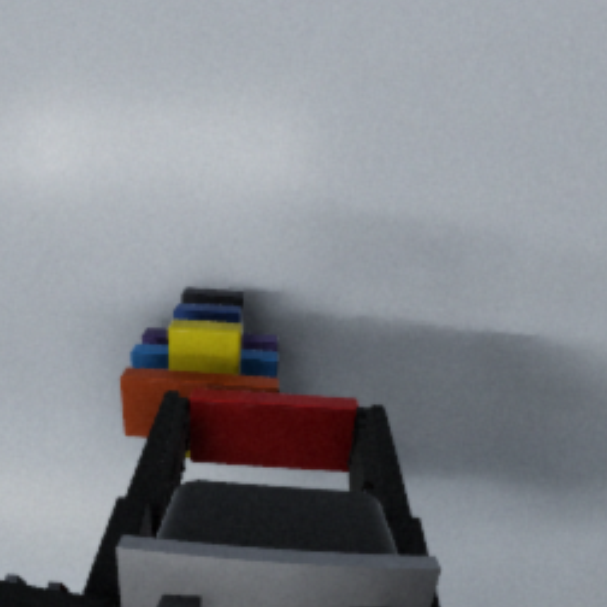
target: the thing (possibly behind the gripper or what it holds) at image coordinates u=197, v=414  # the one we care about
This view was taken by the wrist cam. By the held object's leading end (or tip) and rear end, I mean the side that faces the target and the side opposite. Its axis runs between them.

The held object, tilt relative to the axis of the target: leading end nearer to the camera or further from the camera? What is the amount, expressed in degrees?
Further, 1 degree

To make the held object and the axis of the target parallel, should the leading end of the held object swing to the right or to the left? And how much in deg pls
0 degrees

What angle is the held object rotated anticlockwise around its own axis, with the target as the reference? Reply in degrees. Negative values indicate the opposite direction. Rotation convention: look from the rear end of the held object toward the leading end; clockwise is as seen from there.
1
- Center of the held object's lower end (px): [273, 424]
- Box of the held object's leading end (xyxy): [192, 386, 358, 459]
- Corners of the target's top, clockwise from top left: [118, 376], [280, 388], [274, 450], [123, 437]
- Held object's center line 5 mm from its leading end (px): [272, 434]
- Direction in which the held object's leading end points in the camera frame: [0.06, -0.51, 0.86]
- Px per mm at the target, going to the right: 3.7
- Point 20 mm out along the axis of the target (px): [186, 458]
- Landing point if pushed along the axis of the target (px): [273, 418]
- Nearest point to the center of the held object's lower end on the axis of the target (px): [196, 420]
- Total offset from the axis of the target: 20.6 mm
